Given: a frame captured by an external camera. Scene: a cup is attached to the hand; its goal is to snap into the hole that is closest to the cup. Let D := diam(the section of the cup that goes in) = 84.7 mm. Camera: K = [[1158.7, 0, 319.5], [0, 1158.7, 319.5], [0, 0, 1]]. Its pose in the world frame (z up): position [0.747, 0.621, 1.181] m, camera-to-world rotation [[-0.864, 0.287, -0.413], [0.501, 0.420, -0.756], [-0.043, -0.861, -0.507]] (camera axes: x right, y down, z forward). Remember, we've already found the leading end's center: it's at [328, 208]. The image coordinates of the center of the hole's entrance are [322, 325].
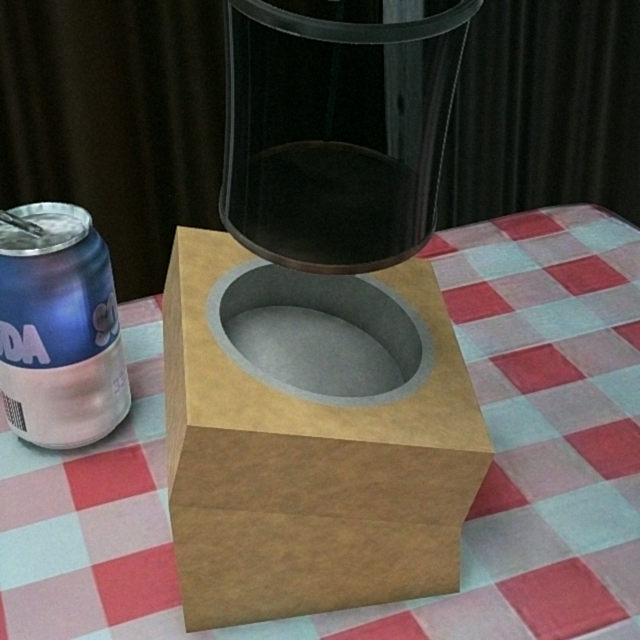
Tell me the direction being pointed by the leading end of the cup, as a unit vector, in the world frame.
[0.01, -0.20, -0.98]

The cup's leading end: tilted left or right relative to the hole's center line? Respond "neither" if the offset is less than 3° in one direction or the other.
Right

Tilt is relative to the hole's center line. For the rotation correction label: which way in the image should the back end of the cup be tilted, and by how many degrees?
Right, 9.2°

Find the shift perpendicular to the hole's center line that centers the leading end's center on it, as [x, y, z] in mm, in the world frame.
[-14.5, -0.2, -2.8]

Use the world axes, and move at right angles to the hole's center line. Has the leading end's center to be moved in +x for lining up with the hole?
No

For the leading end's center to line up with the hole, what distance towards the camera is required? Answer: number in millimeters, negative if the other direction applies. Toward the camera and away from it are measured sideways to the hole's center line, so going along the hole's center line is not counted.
-9.2

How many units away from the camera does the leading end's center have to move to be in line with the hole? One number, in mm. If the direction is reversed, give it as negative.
9.2

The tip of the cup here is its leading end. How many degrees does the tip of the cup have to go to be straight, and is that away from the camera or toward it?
4.9°, toward the camera

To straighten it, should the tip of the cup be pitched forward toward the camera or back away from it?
The tip should be pitched forward toward the camera.

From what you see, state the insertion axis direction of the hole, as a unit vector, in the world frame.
[0.19, -0.24, -0.95]
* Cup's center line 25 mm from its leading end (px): [333, 152]
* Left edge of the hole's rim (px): [221, 294]
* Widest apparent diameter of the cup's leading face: 217 px
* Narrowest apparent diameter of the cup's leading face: 126 px
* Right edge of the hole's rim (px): [423, 356]
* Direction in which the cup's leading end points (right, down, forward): [-0.07, 0.76, 0.65]
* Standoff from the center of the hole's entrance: 61.2 mm
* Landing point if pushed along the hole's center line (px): [292, 330]
